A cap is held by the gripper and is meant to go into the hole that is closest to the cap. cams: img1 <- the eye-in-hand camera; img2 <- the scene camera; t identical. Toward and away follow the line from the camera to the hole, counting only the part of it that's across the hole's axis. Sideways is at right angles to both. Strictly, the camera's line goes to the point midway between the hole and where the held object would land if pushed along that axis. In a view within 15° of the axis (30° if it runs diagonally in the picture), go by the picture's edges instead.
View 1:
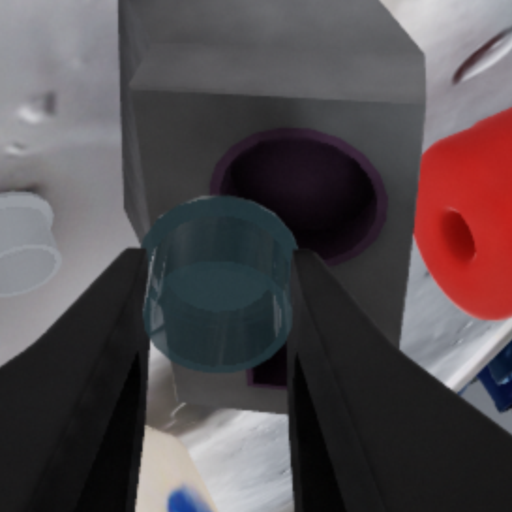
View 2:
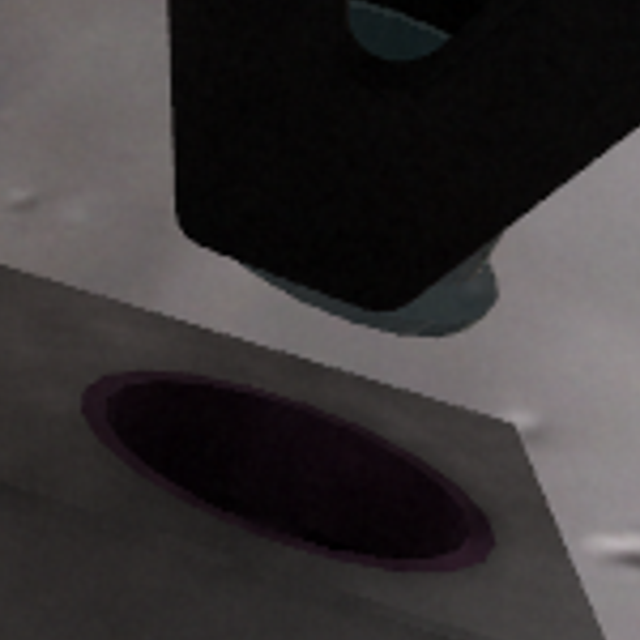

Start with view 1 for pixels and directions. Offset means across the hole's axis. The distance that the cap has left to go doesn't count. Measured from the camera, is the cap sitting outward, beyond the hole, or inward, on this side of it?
Outward
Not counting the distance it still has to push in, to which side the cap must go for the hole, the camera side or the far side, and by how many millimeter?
To the camera side, 3.1 mm.
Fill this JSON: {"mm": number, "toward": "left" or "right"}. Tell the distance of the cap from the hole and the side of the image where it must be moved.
{"mm": 9.1, "toward": "right"}
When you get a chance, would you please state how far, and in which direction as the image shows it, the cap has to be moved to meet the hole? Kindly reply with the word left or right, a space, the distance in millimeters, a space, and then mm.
right 9.1 mm
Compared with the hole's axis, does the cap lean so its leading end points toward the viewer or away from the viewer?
away
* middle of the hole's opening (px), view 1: [297, 203]
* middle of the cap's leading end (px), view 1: [219, 260]
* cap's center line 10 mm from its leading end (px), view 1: [218, 305]
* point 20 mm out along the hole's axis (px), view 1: [278, 297]
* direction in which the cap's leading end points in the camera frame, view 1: [0.03, -0.45, 0.89]
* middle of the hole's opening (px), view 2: [284, 464]
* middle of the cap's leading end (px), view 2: [326, 236]
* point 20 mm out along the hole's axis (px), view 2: [394, 176]
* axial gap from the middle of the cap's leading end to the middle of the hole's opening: 12.8 mm
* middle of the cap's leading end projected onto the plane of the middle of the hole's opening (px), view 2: [262, 408]
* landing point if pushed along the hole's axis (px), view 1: [236, 204]
